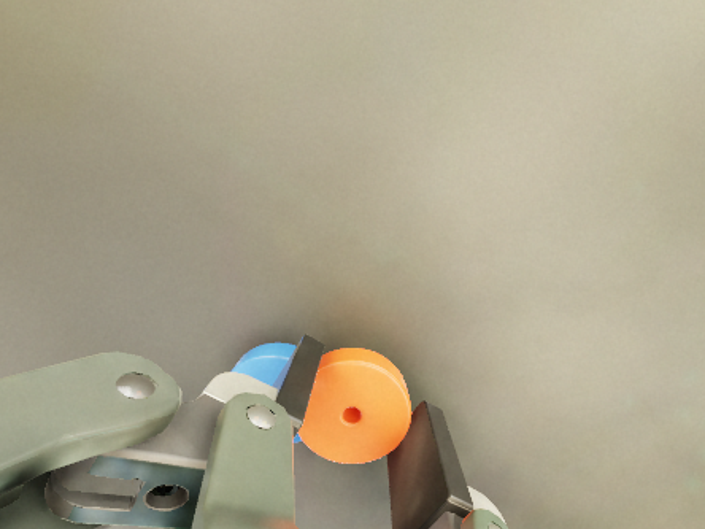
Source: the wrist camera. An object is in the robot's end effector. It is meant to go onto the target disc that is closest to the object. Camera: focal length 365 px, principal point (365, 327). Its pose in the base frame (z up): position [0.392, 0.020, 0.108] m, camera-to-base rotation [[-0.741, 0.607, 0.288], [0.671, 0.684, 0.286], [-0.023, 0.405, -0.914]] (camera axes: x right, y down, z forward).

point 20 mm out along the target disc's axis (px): (259, 446)
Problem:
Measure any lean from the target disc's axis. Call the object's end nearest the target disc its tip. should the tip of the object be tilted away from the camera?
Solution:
no
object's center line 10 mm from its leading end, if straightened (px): (350, 418)
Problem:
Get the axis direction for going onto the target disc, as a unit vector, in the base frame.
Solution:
[0.00, 0.00, -1.00]
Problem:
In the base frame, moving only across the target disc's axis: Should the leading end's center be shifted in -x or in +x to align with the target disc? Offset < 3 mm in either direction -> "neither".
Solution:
+x
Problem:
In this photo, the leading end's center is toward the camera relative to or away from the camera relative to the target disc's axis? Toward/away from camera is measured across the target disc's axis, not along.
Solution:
toward
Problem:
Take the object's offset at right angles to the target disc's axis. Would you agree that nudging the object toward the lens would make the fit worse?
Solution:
Yes
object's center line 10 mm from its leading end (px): (351, 416)
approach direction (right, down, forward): [0.02, -0.40, 0.91]
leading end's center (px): (352, 397)
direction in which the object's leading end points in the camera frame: [-0.01, -0.36, 0.93]
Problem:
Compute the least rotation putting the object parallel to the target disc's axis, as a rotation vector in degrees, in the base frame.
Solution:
[-1, 3, 0]
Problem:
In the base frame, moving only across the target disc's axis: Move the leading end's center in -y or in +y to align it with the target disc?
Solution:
-y
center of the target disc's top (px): (277, 403)
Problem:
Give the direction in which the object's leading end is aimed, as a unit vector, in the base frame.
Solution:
[0.06, 0.01, -1.00]
